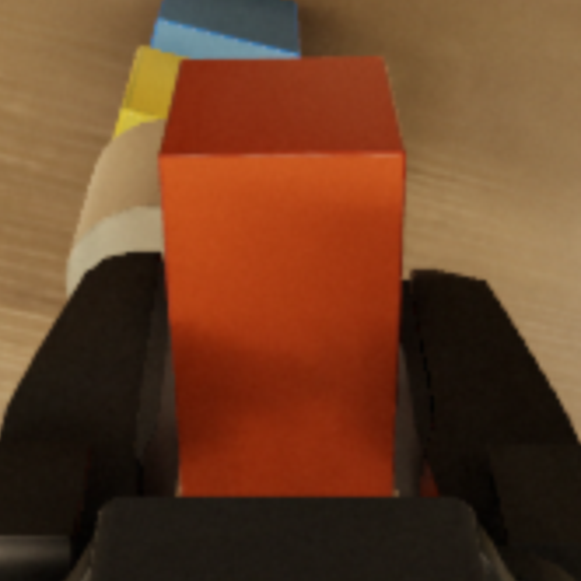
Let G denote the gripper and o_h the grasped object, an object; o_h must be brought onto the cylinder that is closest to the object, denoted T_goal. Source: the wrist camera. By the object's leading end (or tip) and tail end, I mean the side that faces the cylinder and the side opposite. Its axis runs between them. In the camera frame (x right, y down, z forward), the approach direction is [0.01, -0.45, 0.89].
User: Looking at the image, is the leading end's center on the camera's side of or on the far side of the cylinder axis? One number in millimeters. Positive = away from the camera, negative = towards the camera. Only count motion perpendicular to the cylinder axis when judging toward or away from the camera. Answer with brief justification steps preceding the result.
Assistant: Leading end at (284, 241), cylinder at (158, 287)
Gap along the axis ≈ 1.6 mm
Pushed straight on, it lands at (284, 235)
Its miss has a component of 61.5 px towards the camera
Scale that way ≈ 5.31 px/mm
Offset = 61.5 / 5.31 = 11.6 mm
Answer: -11.6

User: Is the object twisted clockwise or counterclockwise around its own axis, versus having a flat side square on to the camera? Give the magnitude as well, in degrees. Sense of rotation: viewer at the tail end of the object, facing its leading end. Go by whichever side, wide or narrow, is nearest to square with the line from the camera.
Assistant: 1° clockwise

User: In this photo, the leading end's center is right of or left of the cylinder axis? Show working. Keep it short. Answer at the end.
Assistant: Leading end at (284, 241), cylinder at (158, 287)
Gap along the axis ≈ 1.6 mm
Pushed straight on, it lands at (284, 235)
Its miss has a component of 120.8 px right
Scale that way ≈ 6.41 px/mm
Offset = 120.8 / 6.41 = 18.8 mm
Answer: Right

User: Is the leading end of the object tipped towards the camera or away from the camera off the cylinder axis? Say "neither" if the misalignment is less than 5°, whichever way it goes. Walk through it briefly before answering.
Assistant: Leading end at (284, 241)
20 mm back along its center line: (286, 320)
If it were straight, that would be at (285, 323)
The difference has a component of 3.1 px towards the camera
At about 5.95 px/mm, that's 3.1 / 5.95 = 0.5 mm
Its tail end leans asin(0.5 / 20) = 1° that way, so its leading end points away from the camera
Answer: neither

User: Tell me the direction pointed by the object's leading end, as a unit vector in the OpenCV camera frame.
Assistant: [0.00, -0.42, 0.91]
